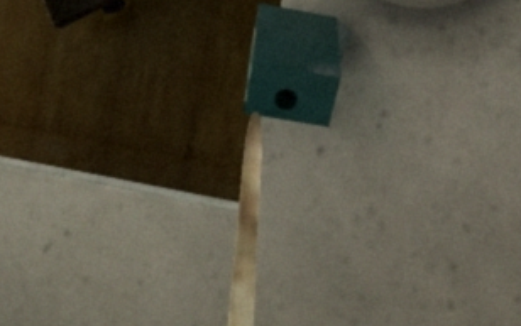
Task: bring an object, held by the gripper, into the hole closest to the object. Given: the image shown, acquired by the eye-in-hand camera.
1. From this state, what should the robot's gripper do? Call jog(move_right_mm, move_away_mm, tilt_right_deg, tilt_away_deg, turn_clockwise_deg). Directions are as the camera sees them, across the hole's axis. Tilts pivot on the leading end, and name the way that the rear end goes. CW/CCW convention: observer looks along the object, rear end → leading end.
jog(9.8, -2.2, -1, 0, 0)
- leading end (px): (255, 114)
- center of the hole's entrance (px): (286, 99)
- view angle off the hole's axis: 30°
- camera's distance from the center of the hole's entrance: 29.1 cm
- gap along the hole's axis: 0.0072 m
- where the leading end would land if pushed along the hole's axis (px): (256, 103)
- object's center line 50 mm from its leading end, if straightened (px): (247, 205)
